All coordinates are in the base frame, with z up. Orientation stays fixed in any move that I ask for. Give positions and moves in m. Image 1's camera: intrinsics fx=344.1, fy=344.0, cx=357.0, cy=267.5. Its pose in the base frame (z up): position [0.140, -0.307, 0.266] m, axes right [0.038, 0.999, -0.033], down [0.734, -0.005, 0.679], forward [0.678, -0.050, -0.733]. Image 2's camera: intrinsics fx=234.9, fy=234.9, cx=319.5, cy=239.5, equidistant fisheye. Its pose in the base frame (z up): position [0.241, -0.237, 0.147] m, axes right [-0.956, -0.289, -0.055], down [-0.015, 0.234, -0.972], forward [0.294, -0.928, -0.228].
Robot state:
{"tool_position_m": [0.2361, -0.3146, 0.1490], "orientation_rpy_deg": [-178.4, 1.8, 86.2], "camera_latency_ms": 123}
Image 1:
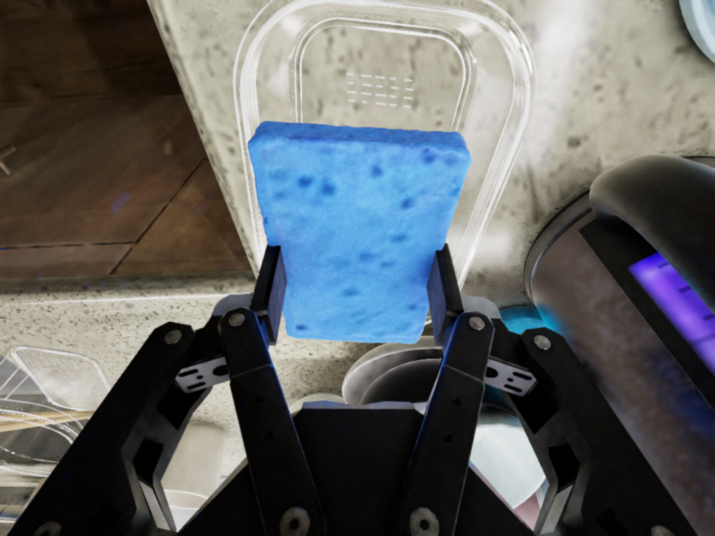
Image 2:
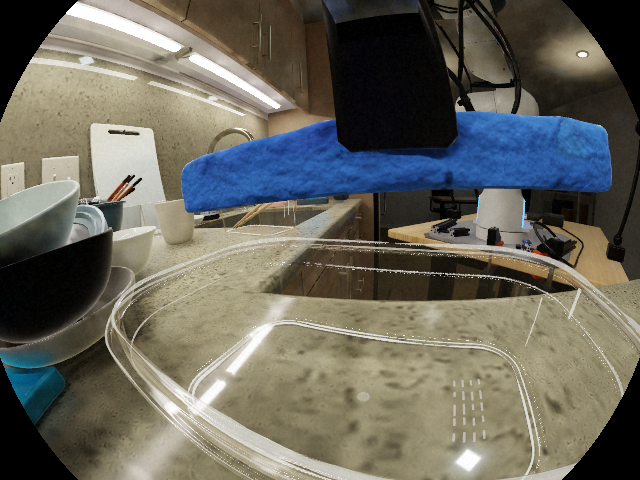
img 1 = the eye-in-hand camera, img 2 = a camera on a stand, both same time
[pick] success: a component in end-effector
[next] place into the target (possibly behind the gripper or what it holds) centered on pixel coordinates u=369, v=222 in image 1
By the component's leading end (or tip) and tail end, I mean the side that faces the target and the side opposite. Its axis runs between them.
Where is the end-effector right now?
[0.2361, -0.3146, 0.1490]
